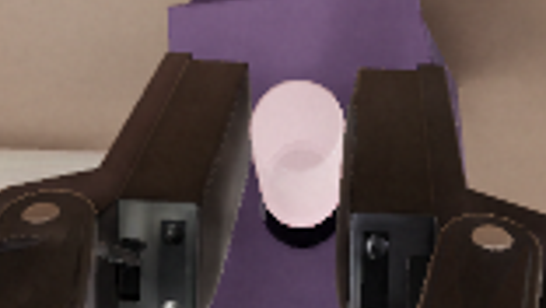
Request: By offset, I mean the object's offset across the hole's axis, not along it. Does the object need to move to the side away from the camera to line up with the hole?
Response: No
